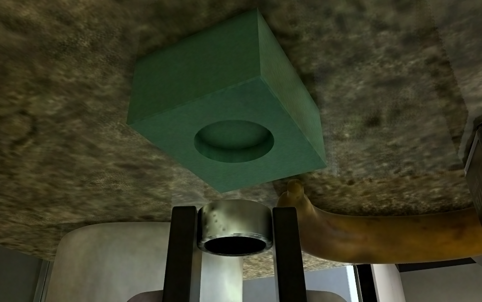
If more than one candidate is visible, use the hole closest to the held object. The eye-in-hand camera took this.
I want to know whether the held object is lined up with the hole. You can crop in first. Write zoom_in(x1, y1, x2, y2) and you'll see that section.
zoom_in(140, 60, 360, 280)
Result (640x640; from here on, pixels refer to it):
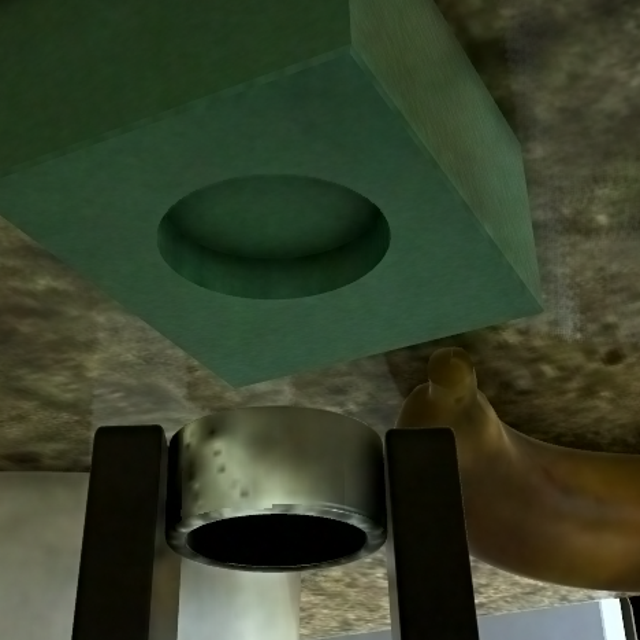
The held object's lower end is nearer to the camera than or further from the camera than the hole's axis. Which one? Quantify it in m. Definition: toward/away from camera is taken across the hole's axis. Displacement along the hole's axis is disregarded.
0.005 m nearer
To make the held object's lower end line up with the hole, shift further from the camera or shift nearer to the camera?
Further
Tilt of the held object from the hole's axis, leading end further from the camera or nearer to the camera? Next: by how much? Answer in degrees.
1° nearer
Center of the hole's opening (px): (273, 242)
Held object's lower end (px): (275, 446)
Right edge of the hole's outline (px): (390, 240)
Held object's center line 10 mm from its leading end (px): (276, 534)
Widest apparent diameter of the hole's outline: 234 px
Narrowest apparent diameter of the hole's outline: 126 px
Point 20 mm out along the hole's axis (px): (275, 384)
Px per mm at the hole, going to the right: 7.8
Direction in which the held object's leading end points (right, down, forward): [-0.01, -0.87, 0.50]
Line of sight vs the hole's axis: 58°
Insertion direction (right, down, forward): [-0.02, -0.86, 0.52]
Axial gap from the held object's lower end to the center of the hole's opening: 0.030 m
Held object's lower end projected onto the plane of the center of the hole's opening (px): (273, 222)
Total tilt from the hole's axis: 1°
